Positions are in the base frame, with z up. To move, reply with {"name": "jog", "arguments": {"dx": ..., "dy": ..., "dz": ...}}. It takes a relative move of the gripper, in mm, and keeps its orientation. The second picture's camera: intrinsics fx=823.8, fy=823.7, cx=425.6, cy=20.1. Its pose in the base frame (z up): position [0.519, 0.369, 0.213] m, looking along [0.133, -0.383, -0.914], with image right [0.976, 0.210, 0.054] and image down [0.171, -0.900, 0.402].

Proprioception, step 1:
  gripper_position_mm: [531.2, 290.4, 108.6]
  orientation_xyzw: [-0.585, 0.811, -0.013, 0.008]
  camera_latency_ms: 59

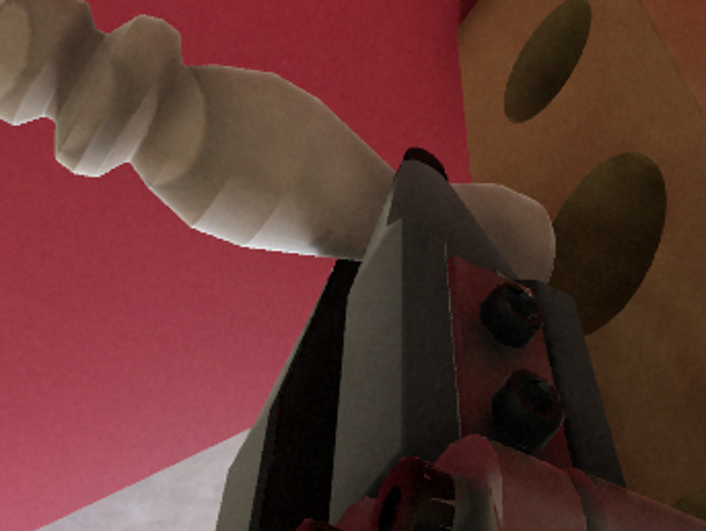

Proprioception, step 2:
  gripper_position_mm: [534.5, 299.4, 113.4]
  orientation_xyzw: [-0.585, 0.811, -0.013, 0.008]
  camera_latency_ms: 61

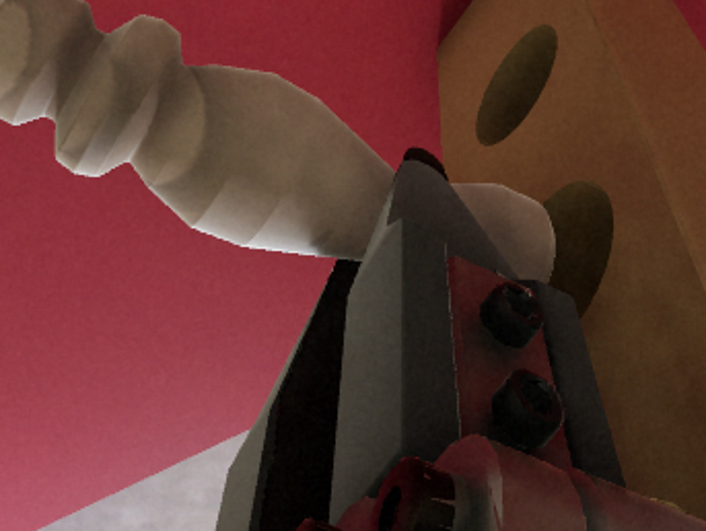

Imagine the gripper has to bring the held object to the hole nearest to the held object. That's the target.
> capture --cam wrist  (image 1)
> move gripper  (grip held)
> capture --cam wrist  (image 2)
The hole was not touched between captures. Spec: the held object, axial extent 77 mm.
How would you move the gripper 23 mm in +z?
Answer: {"name": "jog", "arguments": {"dx": 0.0, "dy": 0.0, "dz": 23.0}}

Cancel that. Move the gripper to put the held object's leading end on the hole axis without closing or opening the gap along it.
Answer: {"name": "jog", "arguments": {"dx": 0.1, "dy": 0.4, "dz": -7.9}}

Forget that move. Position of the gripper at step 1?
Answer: [531.2, 290.4, 108.6]
